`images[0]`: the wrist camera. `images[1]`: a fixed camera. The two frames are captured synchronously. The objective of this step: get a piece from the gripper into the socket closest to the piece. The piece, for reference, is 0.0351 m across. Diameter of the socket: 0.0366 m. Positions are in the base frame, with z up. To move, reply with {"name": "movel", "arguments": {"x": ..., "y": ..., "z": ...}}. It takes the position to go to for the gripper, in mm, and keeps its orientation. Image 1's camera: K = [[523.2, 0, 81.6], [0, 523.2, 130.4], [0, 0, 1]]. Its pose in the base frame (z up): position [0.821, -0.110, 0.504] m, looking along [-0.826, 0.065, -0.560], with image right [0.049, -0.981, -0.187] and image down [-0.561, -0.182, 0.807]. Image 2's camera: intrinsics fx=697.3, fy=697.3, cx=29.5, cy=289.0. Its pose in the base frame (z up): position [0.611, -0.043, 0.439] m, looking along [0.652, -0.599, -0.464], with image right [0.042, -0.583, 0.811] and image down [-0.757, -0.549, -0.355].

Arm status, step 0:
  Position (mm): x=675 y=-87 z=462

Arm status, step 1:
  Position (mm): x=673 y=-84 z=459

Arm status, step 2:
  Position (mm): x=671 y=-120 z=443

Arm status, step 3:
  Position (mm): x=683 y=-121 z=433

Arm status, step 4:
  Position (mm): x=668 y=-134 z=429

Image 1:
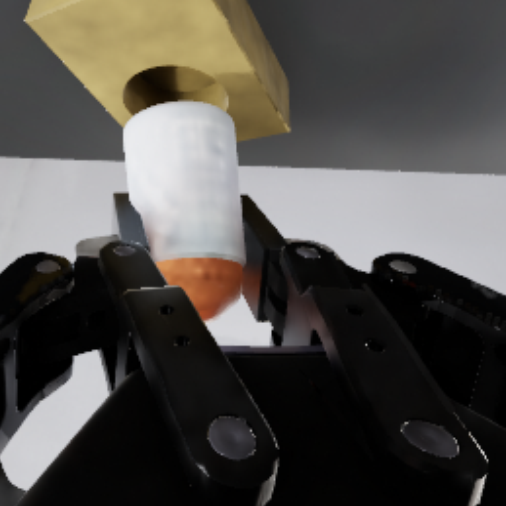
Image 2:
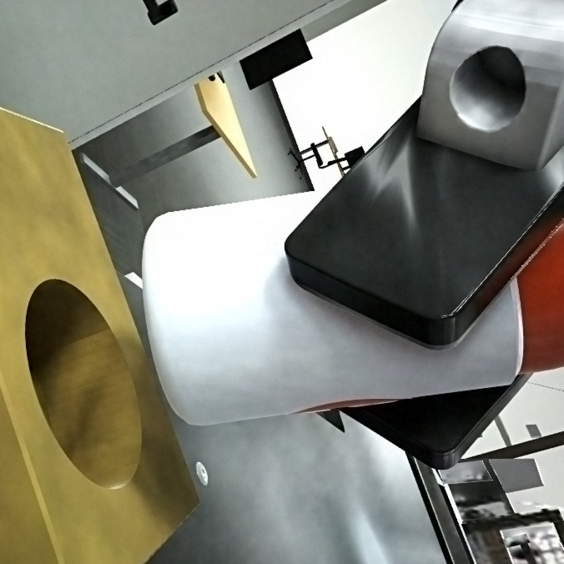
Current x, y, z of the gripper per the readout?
x=668 y=-134 z=429

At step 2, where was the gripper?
x=671 y=-120 z=443

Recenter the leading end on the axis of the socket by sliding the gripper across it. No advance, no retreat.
{"name": "movel", "arguments": {"x": 661, "y": -133, "z": 429}}
